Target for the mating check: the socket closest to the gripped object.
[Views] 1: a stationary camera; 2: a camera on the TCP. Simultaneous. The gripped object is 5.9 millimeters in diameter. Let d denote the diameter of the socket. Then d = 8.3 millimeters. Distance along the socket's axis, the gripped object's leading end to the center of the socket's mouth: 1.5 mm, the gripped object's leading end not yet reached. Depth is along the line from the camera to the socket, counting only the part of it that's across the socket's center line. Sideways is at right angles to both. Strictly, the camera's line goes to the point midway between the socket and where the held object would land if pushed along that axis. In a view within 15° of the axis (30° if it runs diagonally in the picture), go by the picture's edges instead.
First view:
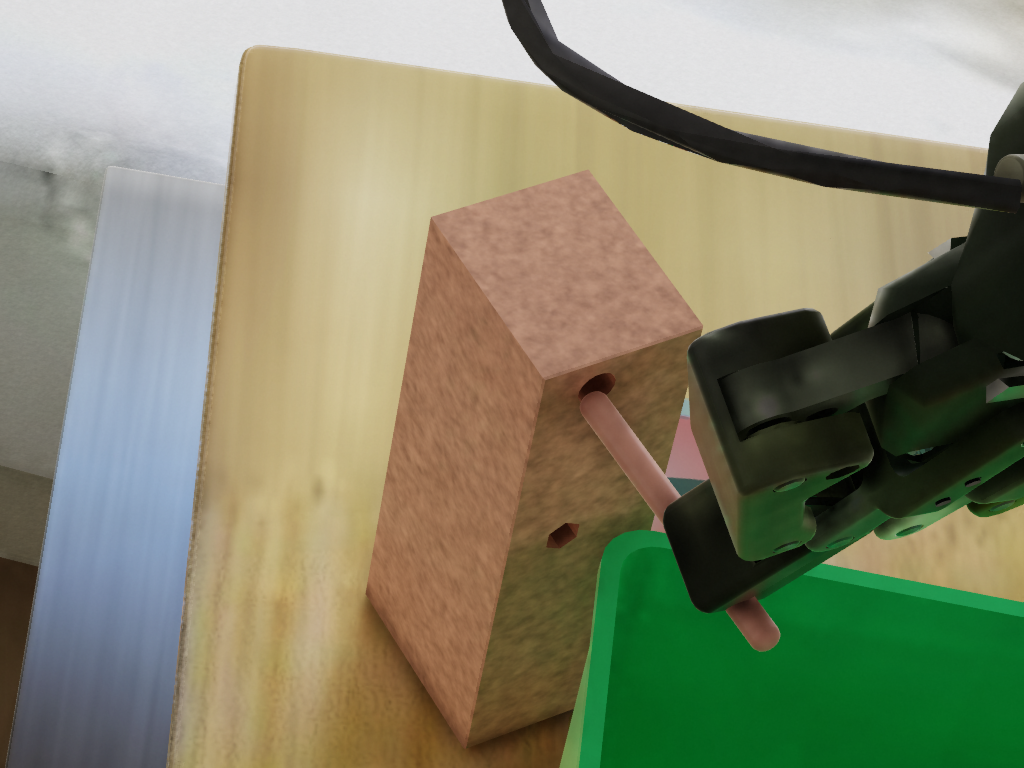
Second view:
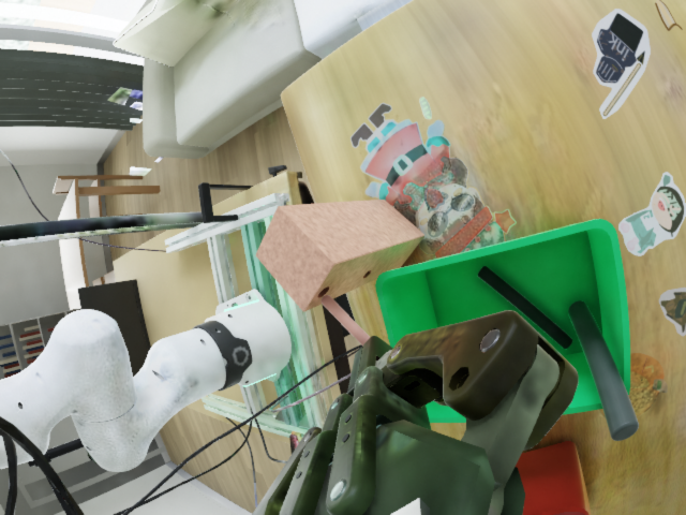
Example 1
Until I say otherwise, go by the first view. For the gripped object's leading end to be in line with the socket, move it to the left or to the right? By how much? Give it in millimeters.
2.3 mm right

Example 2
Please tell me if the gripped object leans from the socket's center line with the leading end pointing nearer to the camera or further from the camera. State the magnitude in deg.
1 deg nearer

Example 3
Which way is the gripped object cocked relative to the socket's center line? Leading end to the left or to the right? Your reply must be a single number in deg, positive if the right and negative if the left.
-1
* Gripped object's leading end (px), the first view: [589, 398]
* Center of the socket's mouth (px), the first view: [596, 388]
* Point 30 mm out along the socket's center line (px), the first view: [674, 498]
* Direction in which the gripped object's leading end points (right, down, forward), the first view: [-0.50, -0.69, 0.52]
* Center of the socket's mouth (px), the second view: [323, 292]
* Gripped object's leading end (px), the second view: [323, 297]
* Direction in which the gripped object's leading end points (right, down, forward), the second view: [-0.68, -0.65, 0.35]
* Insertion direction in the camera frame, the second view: [-0.67, -0.67, 0.34]
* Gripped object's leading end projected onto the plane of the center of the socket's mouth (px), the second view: [321, 295]
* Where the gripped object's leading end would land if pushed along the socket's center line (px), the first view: [585, 392]

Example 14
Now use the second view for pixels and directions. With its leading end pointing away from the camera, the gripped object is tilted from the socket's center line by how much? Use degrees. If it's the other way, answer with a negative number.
1

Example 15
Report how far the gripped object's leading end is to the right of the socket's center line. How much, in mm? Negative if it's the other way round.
-1.9
